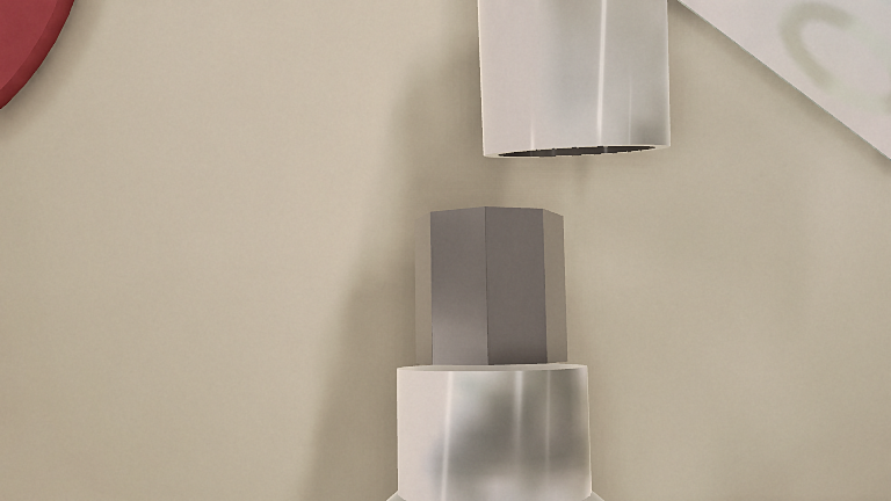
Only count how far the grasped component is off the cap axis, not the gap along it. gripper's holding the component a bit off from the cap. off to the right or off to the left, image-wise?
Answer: to the left

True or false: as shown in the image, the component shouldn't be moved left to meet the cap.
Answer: True

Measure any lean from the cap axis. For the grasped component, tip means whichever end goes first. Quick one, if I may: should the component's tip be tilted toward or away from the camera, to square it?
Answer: Toward

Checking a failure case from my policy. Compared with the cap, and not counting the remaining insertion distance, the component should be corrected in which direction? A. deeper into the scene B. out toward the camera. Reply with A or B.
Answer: A

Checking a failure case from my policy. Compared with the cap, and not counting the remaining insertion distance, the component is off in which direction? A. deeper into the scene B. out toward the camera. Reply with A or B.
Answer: B
